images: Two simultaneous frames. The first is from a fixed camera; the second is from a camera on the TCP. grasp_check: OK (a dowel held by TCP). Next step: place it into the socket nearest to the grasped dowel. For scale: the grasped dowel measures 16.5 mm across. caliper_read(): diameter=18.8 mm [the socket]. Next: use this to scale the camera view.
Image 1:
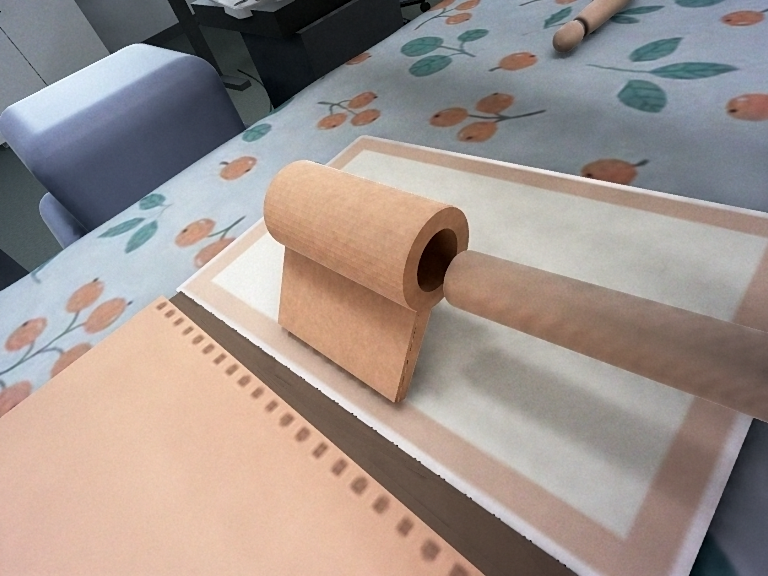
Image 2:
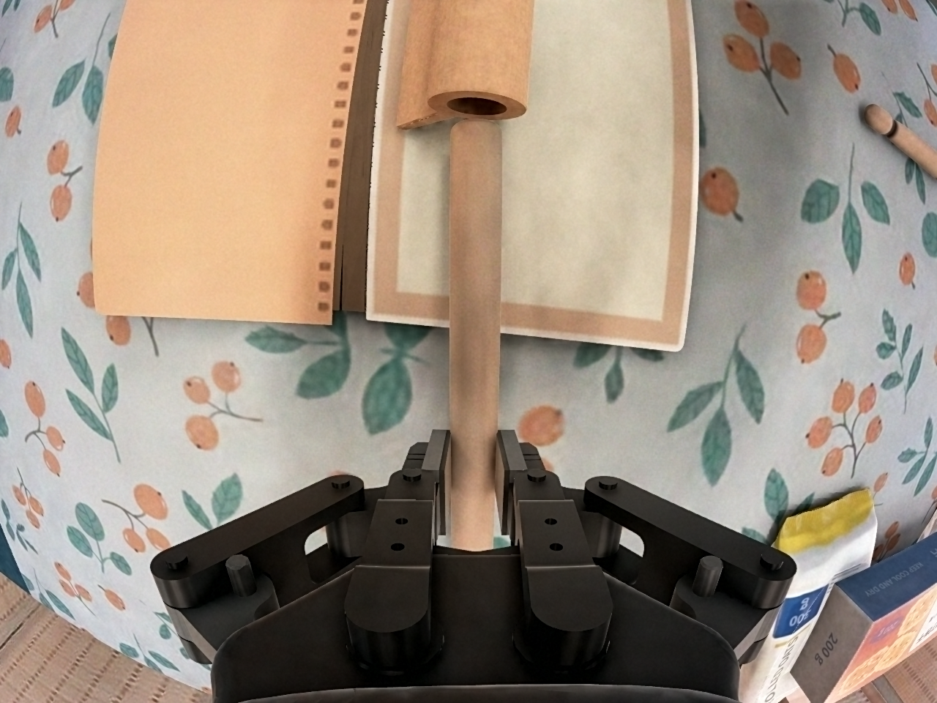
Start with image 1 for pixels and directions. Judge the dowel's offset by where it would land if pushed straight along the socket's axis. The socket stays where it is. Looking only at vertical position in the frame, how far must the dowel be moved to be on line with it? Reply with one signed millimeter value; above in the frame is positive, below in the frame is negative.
+2.2 mm
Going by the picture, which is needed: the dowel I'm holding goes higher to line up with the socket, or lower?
higher
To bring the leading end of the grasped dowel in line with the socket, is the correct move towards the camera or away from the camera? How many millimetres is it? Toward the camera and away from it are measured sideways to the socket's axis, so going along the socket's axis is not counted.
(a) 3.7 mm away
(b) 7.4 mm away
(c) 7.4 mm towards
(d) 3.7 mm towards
d
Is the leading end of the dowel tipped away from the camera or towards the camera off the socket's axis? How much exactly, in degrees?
towards, 1°
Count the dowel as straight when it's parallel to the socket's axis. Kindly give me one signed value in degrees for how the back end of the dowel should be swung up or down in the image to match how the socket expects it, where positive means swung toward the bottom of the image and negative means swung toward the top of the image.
+4°
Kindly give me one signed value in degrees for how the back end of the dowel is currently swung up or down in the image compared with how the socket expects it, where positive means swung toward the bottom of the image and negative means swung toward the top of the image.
-4°
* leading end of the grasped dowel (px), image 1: [450, 274]
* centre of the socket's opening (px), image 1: [438, 260]
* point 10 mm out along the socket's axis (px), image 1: [468, 273]
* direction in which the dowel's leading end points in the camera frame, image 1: [-0.78, -0.30, 0.55]
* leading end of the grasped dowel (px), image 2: [476, 120]
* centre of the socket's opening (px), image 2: [476, 106]
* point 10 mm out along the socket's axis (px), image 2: [474, 136]
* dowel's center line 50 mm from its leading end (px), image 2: [475, 272]
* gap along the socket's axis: 3.5 mm
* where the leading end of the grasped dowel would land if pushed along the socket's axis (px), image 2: [477, 110]
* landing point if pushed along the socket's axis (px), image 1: [440, 270]
